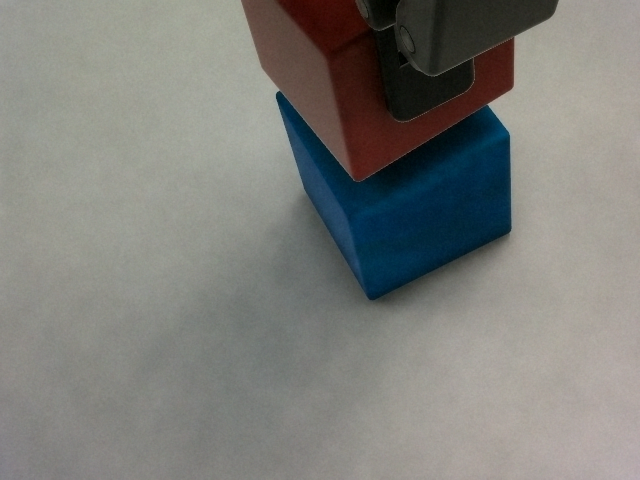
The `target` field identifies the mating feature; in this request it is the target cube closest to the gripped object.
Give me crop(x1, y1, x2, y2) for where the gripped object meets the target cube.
crop(260, 0, 640, 380)
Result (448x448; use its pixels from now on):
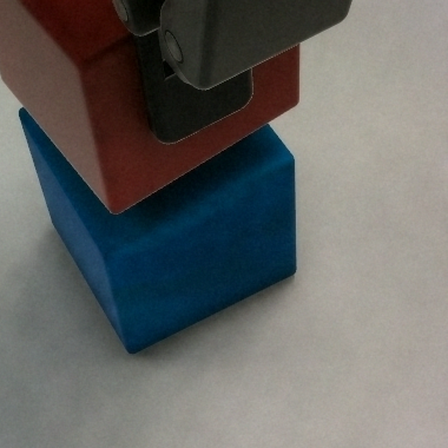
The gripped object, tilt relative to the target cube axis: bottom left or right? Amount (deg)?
Left, 0.6 degrees
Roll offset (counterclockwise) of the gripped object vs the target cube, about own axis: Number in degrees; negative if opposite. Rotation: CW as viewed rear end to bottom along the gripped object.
6.6
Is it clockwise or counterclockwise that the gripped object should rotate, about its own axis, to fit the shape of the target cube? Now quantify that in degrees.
Clockwise, 6.6 degrees
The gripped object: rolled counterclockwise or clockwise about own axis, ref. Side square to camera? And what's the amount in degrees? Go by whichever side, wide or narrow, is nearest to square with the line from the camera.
Counterclockwise, 26.9 degrees
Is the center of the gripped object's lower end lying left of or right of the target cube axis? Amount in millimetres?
Right, 0.6 mm
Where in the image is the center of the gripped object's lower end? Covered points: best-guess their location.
x=146, y=92
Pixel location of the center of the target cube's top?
x=150, y=131
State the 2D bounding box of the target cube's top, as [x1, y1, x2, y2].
[14, 22, 298, 253]
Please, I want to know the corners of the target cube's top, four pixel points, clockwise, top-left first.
x=14, y=107, x=193, y=22, x=298, y=157, x=102, y=253
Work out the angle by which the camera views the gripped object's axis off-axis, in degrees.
40.4 degrees
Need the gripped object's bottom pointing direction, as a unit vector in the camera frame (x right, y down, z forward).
[0.15, 0.51, 0.84]
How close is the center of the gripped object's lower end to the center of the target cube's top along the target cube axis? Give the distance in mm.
13.5 mm
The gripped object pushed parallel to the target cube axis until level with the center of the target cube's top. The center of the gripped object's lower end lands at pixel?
x=153, y=130
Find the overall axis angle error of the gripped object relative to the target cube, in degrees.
1.2 degrees
